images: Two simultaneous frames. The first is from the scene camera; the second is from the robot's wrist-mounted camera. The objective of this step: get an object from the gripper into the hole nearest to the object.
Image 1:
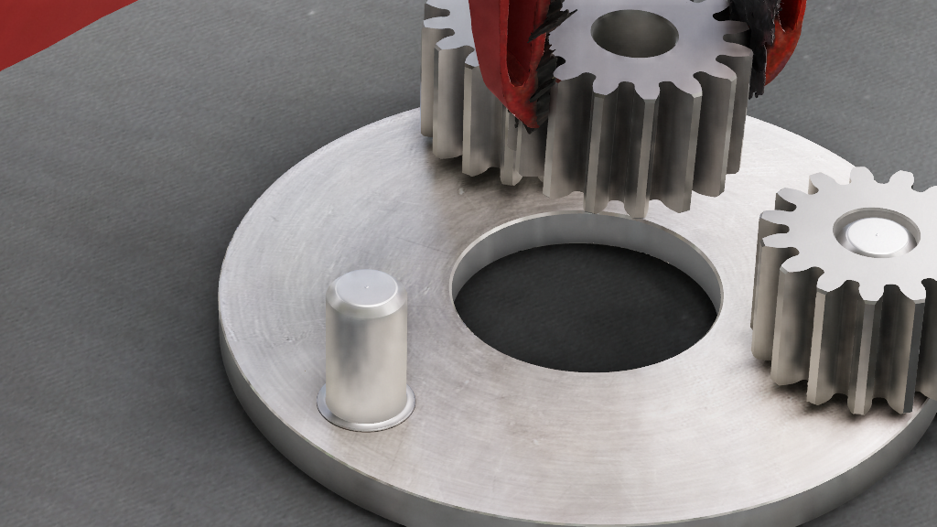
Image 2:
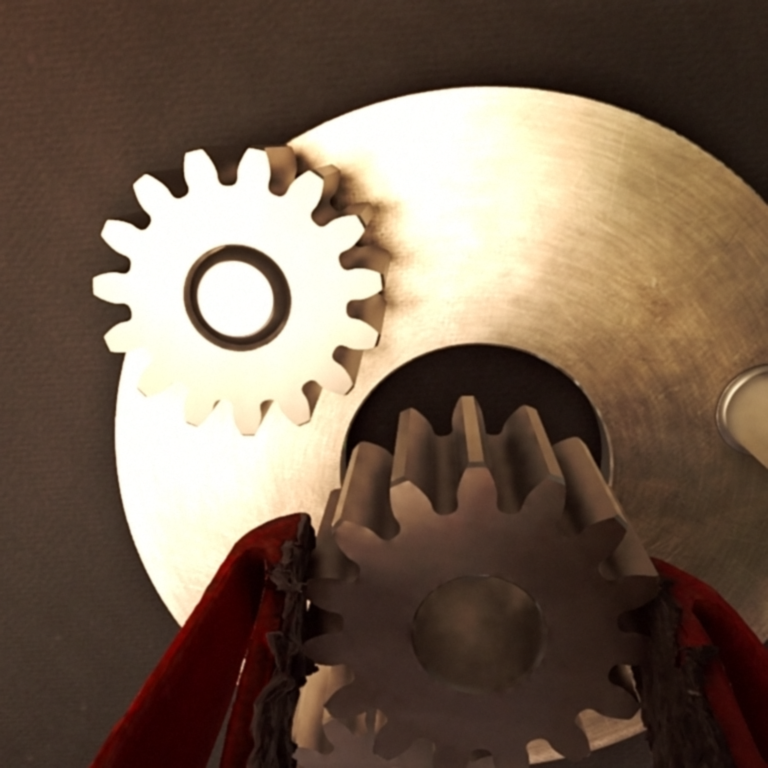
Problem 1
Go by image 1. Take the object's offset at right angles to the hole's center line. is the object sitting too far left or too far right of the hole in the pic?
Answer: too far right
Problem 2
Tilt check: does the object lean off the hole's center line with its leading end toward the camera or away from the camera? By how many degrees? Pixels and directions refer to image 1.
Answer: 0 degrees
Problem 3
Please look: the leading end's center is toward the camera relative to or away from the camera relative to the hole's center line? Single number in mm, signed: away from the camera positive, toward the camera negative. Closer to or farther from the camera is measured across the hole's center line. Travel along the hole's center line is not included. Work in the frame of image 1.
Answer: -3.0
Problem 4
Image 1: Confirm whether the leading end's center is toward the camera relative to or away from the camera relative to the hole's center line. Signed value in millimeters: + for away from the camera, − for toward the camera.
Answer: -3.0
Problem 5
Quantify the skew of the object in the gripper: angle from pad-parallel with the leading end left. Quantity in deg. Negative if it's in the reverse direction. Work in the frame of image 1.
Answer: 0
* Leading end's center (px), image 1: (624, 151)
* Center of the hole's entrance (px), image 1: (586, 289)
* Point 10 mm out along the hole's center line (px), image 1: (588, 245)
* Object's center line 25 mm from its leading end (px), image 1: (634, 35)
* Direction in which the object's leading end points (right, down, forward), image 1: [-0.05, 0.80, 0.59]
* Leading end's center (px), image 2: (469, 534)
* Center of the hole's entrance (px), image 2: (475, 474)
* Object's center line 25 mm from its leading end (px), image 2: (478, 634)
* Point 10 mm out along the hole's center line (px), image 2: (479, 497)
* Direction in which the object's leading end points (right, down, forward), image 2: [0.06, -0.28, 0.96]
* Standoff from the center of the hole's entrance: 33.5 mm
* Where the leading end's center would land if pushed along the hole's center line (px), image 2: (458, 447)
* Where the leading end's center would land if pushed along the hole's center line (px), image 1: (616, 299)
